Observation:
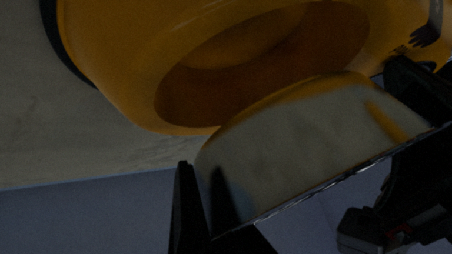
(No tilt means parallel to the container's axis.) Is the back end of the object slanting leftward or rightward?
It slants rightward.
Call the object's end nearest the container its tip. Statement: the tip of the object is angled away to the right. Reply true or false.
false
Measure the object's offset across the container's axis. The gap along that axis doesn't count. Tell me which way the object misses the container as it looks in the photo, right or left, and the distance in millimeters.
Left, 1.7 millimeters
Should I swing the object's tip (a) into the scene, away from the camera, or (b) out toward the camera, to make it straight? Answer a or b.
b
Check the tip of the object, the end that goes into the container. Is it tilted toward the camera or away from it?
Away from it
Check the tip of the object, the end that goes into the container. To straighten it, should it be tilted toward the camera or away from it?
Toward the camera
